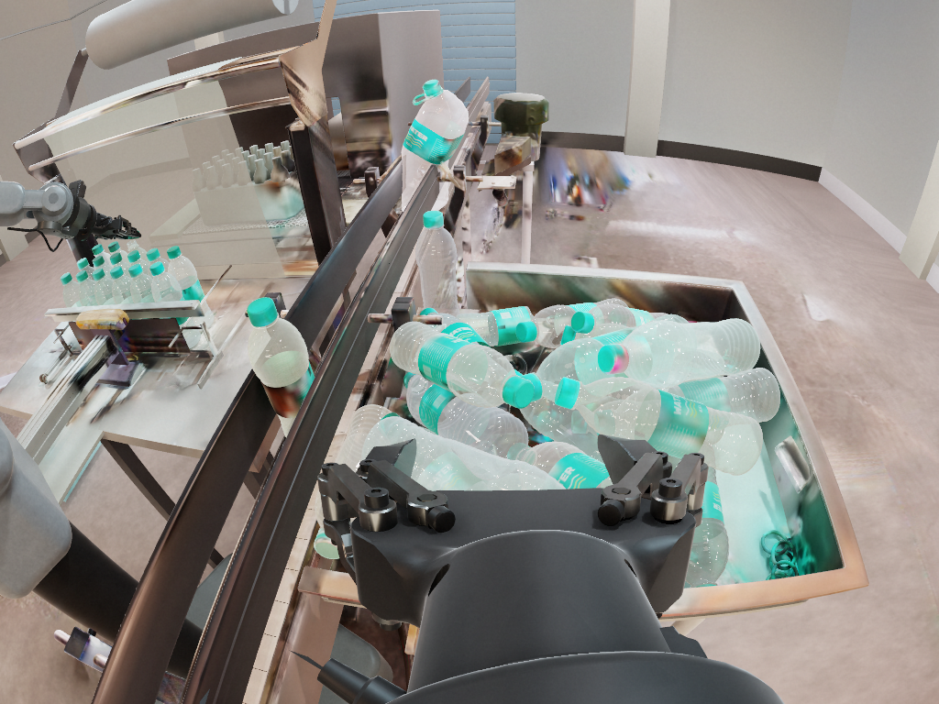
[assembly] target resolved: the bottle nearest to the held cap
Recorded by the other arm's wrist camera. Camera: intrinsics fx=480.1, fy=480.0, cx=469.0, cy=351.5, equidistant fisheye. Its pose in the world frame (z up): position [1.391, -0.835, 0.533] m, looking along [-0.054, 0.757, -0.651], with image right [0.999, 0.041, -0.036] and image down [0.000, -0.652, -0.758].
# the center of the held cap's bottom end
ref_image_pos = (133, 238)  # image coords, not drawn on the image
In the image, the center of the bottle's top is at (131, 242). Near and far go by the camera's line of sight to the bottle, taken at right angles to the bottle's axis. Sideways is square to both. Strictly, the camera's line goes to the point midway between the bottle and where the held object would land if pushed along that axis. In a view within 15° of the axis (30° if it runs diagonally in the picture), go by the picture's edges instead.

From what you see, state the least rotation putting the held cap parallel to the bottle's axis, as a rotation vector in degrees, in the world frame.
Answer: [30, 2, 0]
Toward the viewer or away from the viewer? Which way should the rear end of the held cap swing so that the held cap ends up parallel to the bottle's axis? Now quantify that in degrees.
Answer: 24 degrees toward
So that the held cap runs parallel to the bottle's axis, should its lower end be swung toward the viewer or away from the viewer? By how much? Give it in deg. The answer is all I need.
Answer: 24 degrees away
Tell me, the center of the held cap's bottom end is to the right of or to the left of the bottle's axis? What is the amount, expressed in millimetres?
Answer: Hard to tell from this view: somewhere between 4.0 mm right and 15.0 mm right. I'd look again from closer, or from another side.
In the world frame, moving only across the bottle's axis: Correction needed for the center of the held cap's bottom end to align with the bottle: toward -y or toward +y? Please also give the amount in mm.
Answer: Can't tell exactly from this view: probably between 8.0 mm -y and 6.0 mm +y. I'd look again from closer, or from another side.
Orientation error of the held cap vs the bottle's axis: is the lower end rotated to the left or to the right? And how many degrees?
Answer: 20 degrees left
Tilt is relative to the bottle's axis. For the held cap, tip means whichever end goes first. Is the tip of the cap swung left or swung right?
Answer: It's swung left.
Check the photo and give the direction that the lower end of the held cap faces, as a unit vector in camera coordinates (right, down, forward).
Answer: [0.05, 0.98, 0.18]
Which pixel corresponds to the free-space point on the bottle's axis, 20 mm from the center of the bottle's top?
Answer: (128, 235)
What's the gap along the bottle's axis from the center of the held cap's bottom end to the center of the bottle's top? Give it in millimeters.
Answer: Hard to tell from this far: roughly 0 to 114 mm. A closer look would help.
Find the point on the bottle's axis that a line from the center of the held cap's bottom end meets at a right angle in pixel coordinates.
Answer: (129, 239)
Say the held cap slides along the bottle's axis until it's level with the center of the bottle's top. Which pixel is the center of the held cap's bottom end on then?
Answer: (134, 241)
